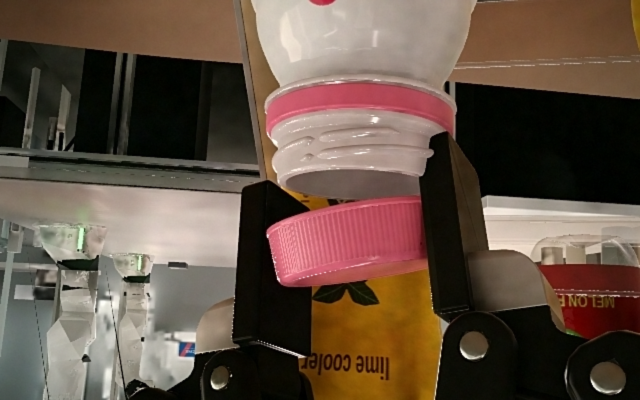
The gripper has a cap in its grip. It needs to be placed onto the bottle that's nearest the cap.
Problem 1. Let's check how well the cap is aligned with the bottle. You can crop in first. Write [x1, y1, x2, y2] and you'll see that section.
[160, 60, 500, 400]
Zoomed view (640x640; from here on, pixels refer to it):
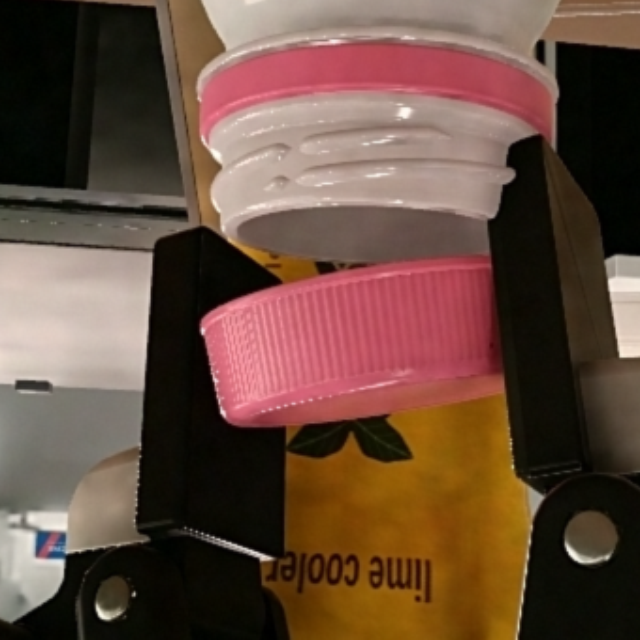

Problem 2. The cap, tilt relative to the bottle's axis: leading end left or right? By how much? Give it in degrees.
Left, 11°

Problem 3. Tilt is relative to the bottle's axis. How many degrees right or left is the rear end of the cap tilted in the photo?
11° right.

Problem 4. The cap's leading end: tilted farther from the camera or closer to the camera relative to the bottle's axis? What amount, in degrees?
Farther, 1°

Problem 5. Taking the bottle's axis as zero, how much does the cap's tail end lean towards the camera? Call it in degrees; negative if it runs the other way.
+1

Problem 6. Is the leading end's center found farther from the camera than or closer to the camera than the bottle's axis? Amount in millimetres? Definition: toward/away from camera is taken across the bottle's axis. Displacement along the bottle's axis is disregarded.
Farther, 4.7 mm

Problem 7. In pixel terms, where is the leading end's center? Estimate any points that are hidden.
[374, 300]

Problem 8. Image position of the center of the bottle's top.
[371, 238]

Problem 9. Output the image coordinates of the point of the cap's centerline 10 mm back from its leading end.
[387, 385]

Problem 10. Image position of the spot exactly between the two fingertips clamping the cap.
[372, 210]

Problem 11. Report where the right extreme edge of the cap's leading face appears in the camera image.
[548, 274]

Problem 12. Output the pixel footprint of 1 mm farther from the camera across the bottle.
1.8

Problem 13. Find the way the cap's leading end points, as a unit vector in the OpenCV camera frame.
[-0.14, -0.97, 0.22]

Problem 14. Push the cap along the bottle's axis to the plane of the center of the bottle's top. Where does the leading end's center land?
[375, 246]
